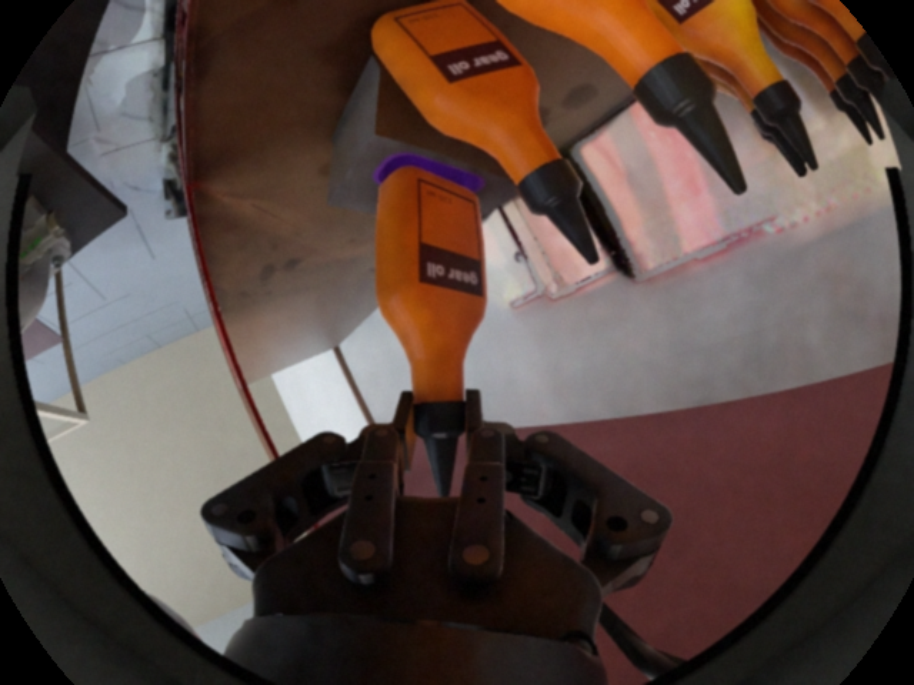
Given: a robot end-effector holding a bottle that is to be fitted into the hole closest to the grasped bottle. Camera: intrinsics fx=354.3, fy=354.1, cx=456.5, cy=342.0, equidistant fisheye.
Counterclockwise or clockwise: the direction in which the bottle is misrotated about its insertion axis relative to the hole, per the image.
clockwise

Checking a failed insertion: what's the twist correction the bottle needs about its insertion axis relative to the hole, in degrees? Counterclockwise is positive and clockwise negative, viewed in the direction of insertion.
4°

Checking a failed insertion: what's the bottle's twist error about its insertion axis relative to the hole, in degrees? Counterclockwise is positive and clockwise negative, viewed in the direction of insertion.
-4°

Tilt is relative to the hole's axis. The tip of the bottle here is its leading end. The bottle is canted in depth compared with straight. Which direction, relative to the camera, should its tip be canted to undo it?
Toward the camera

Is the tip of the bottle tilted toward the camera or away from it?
away
